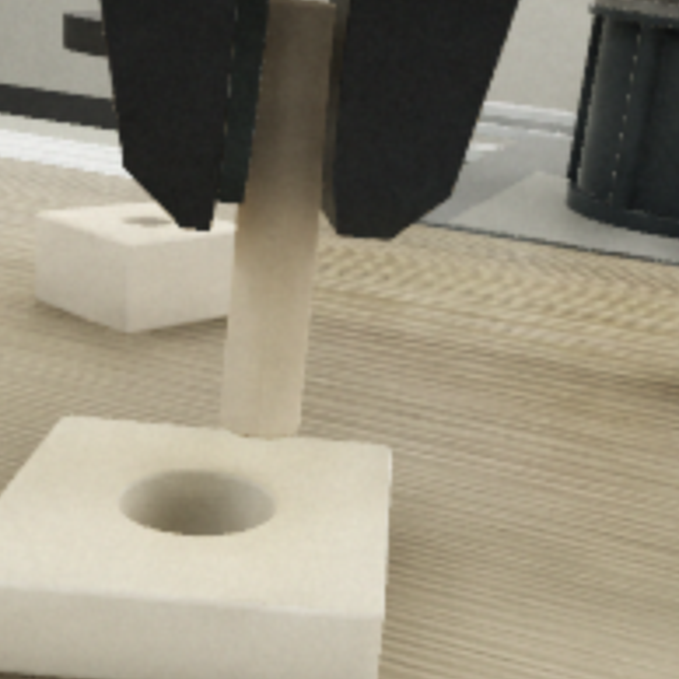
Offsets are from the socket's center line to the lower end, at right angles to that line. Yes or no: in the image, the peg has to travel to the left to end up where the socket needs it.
Yes
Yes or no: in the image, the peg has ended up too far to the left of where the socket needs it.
No
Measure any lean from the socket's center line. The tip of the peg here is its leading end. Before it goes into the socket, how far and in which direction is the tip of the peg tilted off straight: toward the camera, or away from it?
4° toward the camera
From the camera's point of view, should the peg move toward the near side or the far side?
Toward the near side.
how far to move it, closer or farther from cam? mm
closer, 1.8 mm
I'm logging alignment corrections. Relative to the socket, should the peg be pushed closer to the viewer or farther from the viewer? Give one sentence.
It should be pushed closer to the viewer.
